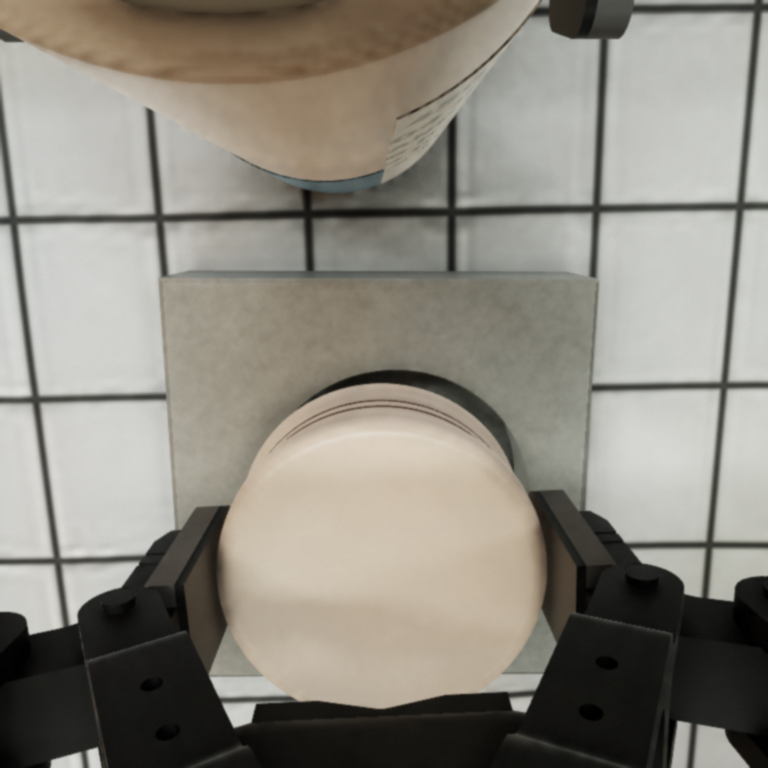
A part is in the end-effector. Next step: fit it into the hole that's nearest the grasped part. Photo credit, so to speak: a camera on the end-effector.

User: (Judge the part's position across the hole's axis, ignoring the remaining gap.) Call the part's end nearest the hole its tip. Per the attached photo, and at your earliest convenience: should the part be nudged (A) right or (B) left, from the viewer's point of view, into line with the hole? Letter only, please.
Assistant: A
